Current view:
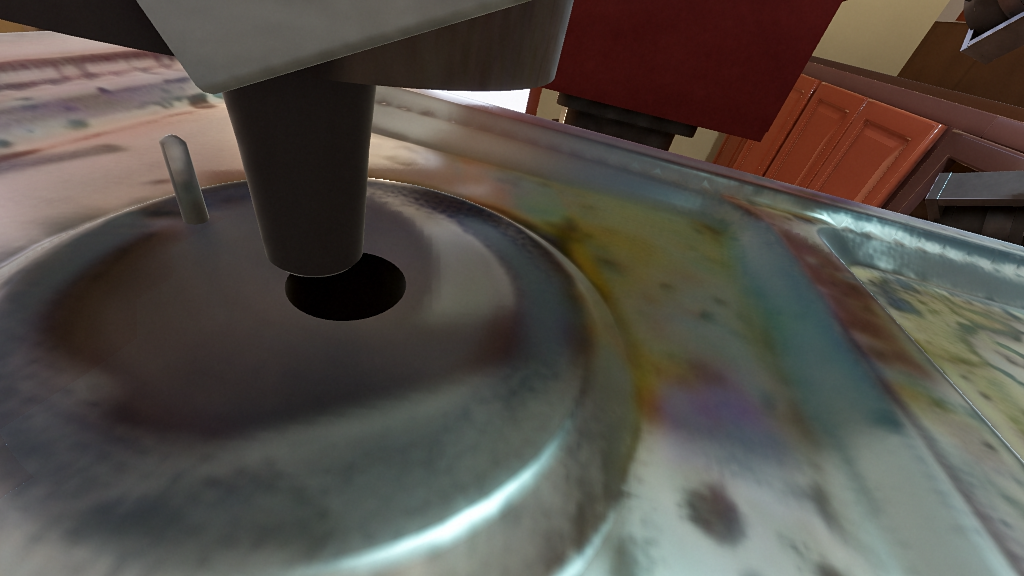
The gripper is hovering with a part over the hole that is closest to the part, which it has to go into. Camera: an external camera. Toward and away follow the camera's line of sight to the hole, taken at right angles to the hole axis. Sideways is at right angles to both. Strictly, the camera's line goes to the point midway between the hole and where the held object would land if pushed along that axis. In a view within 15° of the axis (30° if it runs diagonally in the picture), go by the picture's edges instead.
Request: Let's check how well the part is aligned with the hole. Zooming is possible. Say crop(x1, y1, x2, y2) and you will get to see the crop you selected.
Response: crop(140, 100, 530, 490)
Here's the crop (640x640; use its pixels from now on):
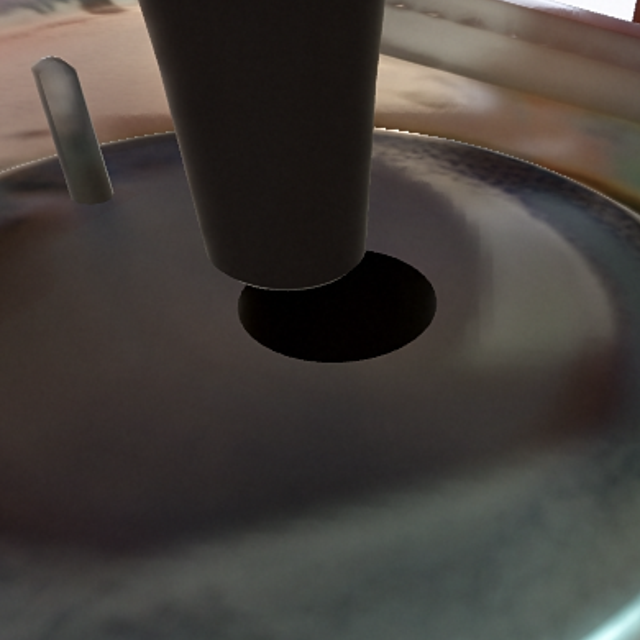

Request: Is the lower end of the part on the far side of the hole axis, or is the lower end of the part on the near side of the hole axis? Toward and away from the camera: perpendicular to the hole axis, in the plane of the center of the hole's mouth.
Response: Near side

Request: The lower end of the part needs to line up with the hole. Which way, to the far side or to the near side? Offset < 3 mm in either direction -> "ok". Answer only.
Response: ok
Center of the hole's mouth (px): (342, 300)
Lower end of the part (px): (289, 252)
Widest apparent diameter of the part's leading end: 159 px
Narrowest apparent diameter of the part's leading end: 81 px
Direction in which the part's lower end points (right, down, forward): [-0.21, 0.78, 0.58]
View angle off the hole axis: 51.9°
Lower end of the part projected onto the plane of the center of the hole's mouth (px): (296, 314)
